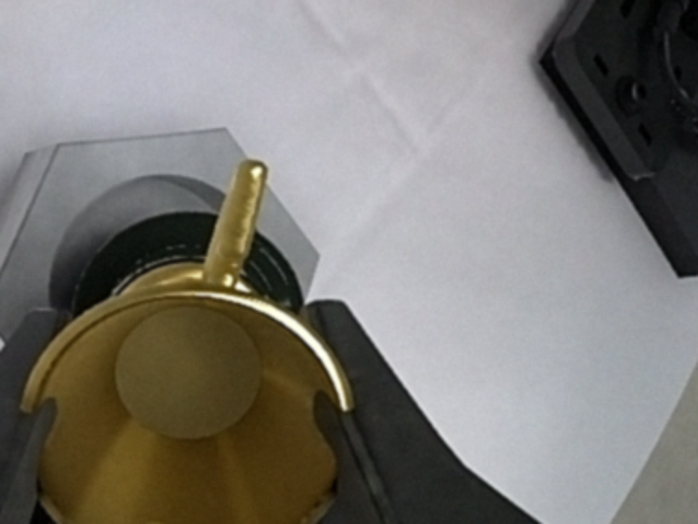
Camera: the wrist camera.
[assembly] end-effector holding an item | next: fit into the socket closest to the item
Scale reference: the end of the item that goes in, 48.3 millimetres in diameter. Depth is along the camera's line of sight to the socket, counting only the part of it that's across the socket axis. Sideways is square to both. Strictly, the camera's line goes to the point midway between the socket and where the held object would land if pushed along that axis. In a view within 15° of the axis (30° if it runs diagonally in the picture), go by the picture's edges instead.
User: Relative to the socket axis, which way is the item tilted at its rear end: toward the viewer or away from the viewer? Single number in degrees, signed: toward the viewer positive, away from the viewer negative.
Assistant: +24

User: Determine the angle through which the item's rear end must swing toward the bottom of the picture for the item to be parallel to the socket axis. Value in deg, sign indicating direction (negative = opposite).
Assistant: -6

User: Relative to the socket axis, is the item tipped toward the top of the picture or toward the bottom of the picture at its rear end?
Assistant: down

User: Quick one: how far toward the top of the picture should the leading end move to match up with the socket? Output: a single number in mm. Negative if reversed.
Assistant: +6.0

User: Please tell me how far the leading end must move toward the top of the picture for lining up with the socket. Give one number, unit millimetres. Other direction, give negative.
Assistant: +6.0

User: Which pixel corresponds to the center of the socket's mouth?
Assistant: (166, 288)

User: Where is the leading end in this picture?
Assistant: (188, 320)

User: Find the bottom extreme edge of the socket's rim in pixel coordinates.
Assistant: (139, 400)

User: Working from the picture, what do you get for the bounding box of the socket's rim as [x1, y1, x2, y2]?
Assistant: [49, 174, 271, 401]

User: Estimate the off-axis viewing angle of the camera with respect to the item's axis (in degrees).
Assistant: 7°

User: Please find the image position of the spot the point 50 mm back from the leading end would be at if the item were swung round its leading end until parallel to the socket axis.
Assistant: (324, 347)

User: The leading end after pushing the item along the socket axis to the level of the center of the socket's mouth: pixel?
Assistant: (166, 315)
